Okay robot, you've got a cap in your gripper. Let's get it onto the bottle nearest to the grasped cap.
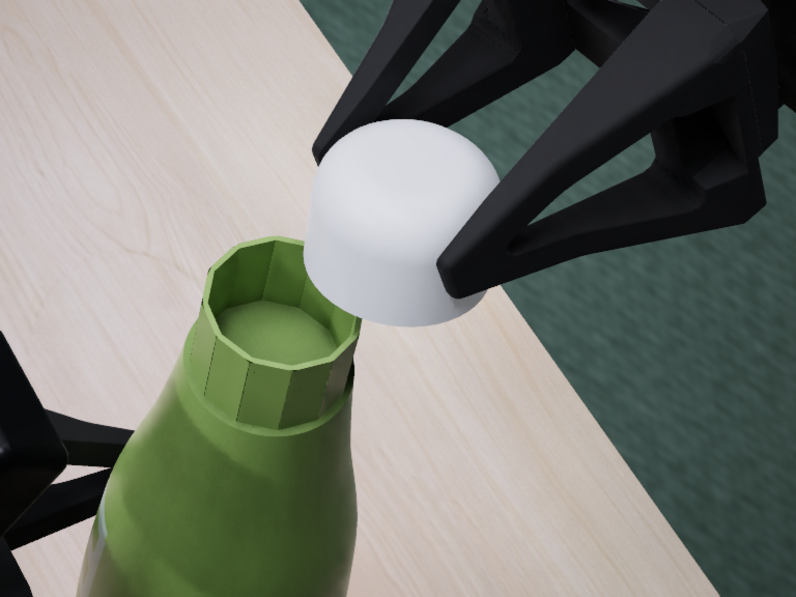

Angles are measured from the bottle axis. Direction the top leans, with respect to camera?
Away from the camera.

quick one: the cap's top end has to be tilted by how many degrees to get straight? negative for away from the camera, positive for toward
+11.1°

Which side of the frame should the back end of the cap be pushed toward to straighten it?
Right

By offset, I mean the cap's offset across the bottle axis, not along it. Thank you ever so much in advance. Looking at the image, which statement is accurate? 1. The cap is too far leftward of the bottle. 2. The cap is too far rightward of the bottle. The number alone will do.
2

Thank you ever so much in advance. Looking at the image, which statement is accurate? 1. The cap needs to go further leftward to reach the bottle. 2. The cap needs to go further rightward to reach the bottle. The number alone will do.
1

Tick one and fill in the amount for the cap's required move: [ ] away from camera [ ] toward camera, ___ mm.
Toward camera, 12.9 mm
